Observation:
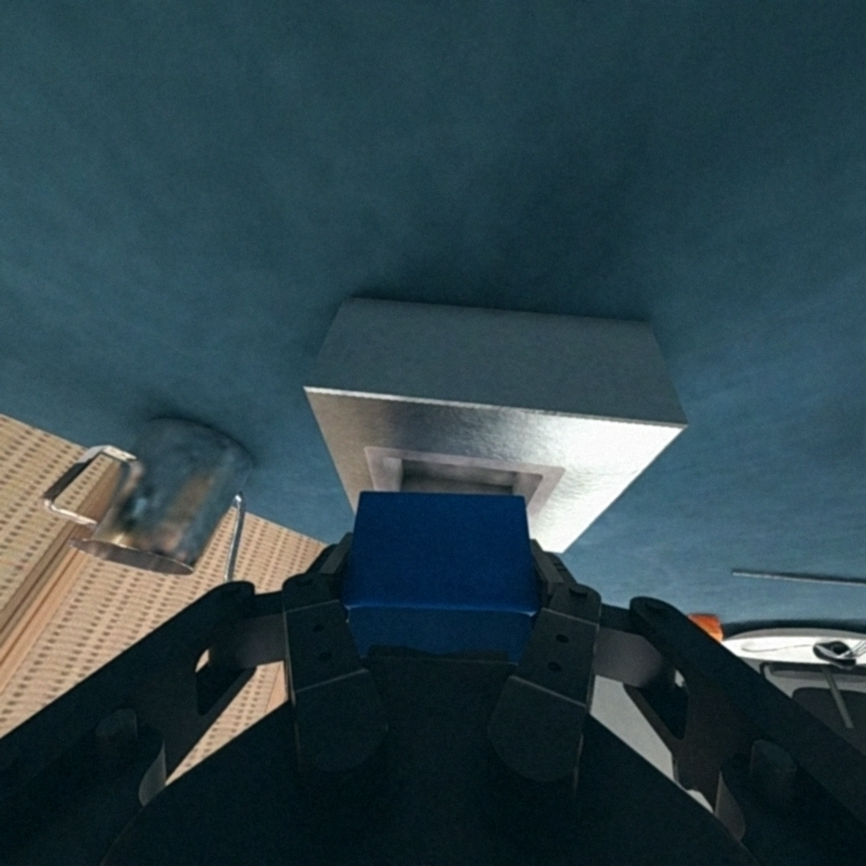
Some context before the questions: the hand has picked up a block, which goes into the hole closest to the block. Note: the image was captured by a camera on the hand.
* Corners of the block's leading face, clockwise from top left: (358, 490), (525, 495), (500, 548), (379, 544)
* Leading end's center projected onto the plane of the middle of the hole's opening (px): (443, 500)
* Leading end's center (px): (440, 524)
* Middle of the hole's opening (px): (456, 500)
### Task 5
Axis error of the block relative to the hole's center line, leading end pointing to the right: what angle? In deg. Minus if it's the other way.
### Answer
-5
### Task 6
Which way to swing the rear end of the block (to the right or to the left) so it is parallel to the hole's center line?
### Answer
Left
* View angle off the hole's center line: 64°
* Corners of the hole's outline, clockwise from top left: (382, 456), (544, 474), (512, 533), (394, 519)
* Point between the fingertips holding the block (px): (439, 559)
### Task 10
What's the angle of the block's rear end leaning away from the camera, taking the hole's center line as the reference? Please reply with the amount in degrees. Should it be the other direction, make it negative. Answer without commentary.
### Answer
1
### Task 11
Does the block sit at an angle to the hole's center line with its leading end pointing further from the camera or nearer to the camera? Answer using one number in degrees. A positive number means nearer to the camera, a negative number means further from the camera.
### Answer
1
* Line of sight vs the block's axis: 69°
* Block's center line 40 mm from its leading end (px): (438, 624)
